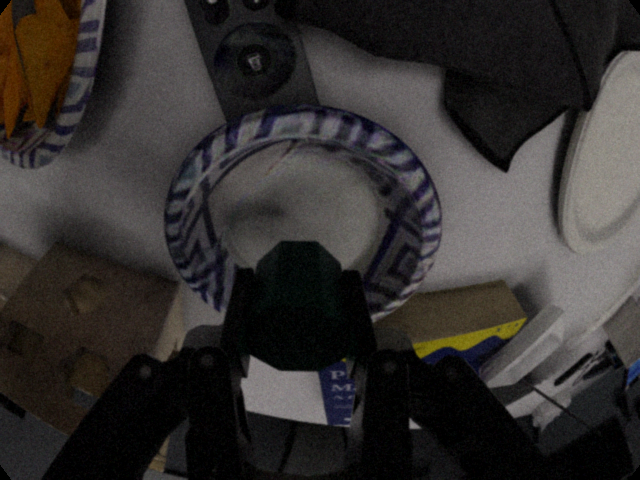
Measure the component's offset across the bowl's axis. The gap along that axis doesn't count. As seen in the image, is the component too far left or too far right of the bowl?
Too far left
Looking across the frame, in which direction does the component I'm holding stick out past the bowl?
To the left.
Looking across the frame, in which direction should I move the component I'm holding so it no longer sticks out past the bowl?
To the right.
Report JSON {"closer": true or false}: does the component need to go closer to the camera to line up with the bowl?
{"closer": false}
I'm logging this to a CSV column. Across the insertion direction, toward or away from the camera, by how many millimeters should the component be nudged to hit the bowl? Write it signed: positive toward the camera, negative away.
-5.9
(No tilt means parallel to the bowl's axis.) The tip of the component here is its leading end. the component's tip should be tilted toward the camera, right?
yes
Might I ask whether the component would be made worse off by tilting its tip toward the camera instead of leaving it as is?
No
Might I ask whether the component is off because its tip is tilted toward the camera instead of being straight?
No
